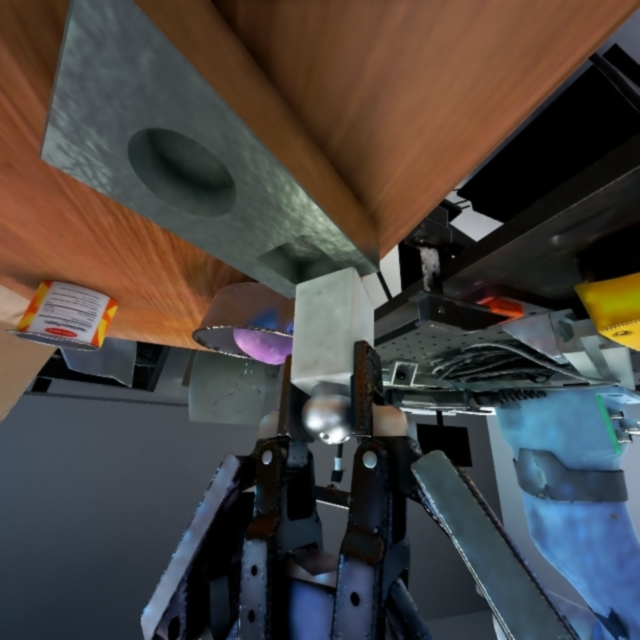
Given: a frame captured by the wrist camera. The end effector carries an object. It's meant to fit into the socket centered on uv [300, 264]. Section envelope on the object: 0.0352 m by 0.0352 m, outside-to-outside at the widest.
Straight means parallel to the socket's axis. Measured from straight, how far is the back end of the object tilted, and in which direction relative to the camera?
14.5°, toward the camera
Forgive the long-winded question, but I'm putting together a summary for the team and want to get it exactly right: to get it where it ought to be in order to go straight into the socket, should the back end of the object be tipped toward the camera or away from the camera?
Away
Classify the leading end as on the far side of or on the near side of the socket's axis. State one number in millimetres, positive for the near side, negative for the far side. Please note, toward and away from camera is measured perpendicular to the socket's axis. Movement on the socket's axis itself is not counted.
-11
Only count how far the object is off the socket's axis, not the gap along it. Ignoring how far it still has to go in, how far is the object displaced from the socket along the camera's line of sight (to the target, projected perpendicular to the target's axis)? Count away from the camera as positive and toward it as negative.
+11 mm
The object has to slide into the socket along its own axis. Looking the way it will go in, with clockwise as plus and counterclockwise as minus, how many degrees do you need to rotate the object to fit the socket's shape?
-9.6°
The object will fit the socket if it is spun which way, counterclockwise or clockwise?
counterclockwise
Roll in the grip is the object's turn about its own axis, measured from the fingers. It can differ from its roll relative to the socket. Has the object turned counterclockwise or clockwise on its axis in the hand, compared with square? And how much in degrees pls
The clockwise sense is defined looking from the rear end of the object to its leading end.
1.5° clockwise
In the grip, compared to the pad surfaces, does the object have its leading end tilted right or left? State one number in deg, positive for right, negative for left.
-0.5
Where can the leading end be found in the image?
(336, 295)
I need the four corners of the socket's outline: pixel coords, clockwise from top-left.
(253, 258), (303, 233), (345, 270), (298, 286)
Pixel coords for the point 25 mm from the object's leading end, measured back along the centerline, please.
(335, 330)
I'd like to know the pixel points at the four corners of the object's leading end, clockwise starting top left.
(295, 284), (354, 264), (374, 305), (323, 318)
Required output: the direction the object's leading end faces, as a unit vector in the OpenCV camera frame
[0.07, -0.81, 0.59]
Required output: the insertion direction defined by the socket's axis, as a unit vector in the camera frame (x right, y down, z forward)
[0.07, -0.93, 0.36]
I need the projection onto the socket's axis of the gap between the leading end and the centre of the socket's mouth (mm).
11
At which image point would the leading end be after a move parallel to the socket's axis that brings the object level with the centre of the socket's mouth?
(337, 278)
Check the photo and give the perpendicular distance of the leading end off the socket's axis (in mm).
25
